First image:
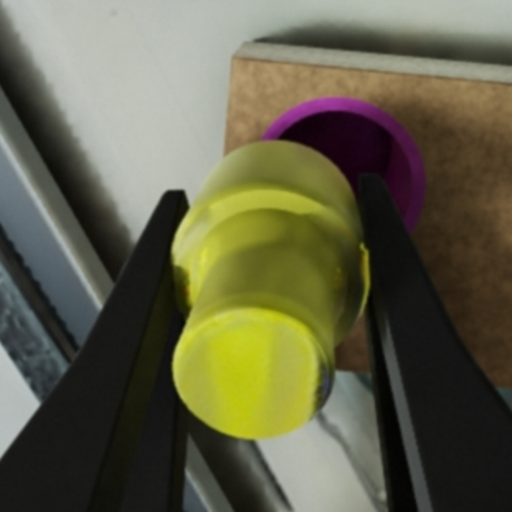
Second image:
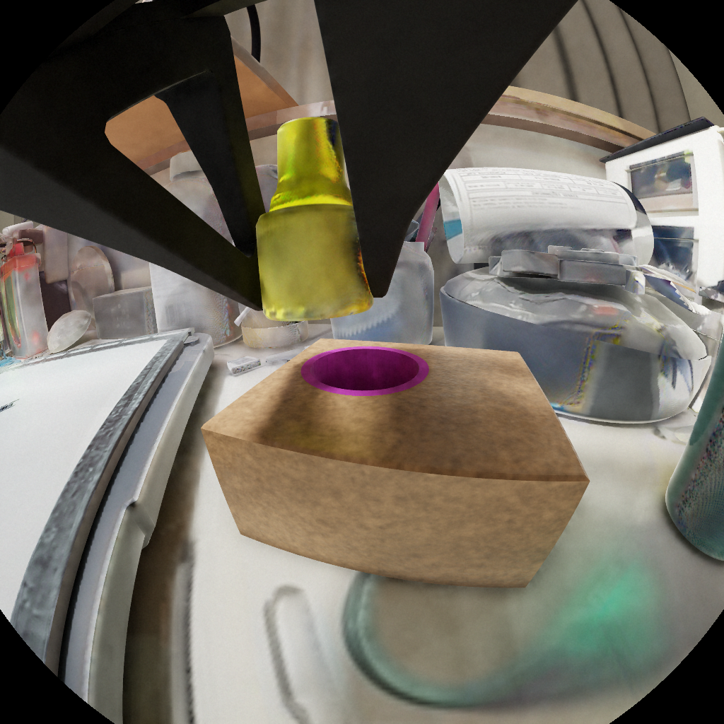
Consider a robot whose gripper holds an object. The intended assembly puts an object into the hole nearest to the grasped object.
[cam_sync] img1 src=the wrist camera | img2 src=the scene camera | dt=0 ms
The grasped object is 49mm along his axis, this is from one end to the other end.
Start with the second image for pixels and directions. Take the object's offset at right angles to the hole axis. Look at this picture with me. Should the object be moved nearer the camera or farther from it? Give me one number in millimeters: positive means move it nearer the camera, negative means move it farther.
+1 mm
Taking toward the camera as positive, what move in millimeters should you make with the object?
1 mm
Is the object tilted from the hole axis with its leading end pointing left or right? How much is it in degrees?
right, 1°
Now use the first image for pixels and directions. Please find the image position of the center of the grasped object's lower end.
(277, 220)
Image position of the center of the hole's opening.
(336, 185)
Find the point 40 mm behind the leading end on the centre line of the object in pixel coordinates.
(259, 336)
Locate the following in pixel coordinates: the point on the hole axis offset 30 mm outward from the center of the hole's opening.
(348, 244)
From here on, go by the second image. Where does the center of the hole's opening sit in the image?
(364, 366)
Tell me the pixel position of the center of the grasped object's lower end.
(318, 310)
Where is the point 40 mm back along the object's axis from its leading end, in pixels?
(310, 156)
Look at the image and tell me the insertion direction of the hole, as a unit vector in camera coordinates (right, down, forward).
[0.02, 0.94, 0.35]
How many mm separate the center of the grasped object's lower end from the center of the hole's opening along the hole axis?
15 mm
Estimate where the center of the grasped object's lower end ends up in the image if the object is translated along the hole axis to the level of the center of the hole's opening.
(322, 366)
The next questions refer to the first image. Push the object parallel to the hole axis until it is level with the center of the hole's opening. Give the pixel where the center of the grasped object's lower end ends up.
(279, 193)
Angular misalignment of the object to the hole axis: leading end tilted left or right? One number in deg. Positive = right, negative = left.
+1
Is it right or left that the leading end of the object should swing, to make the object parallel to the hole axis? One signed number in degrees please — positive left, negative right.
+1
